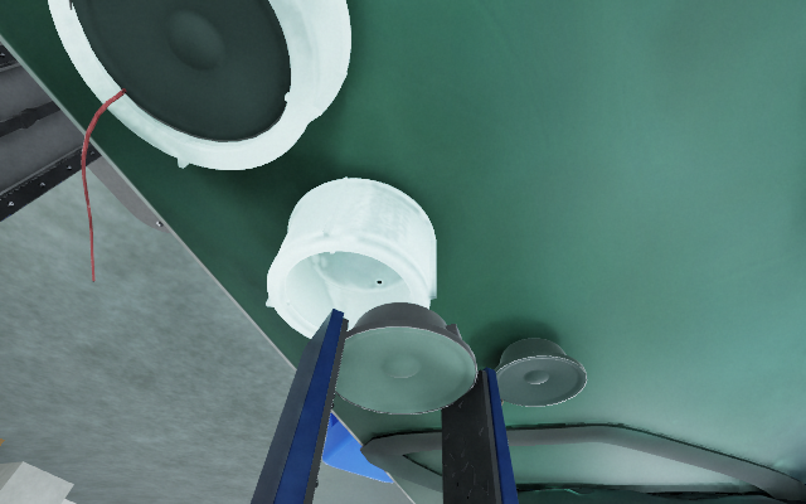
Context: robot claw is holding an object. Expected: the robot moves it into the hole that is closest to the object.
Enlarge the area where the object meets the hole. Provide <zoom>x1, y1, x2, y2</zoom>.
<zoom>210, 124, 590, 504</zoom>
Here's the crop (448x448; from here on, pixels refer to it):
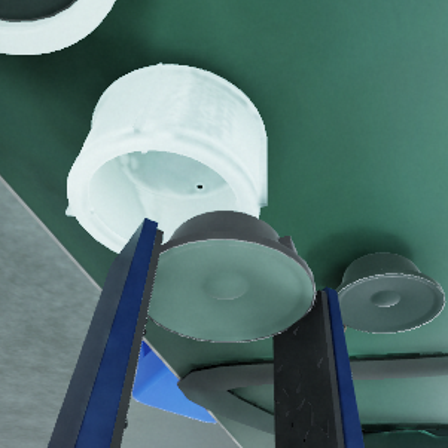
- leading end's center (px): [225, 243]
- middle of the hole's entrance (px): [162, 210]
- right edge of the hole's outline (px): [238, 221]
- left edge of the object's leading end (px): [173, 236]
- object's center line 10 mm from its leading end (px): [225, 269]
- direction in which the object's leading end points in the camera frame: [0.02, -0.63, 0.78]
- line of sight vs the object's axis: 51°
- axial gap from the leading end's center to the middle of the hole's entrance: 7.8 mm
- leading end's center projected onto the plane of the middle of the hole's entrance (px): [227, 224]

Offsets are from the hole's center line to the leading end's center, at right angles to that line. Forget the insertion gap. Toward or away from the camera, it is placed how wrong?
Too far away from the camera

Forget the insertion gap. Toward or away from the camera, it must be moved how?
Toward the camera

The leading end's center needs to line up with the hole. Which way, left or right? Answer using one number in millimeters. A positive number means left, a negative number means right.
21.7

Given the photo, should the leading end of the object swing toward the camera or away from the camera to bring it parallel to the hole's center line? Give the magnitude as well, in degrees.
1° toward

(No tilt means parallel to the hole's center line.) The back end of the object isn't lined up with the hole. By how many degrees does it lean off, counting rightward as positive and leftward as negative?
+2°

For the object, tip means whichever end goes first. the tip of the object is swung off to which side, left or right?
left
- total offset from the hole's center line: 21.8 mm
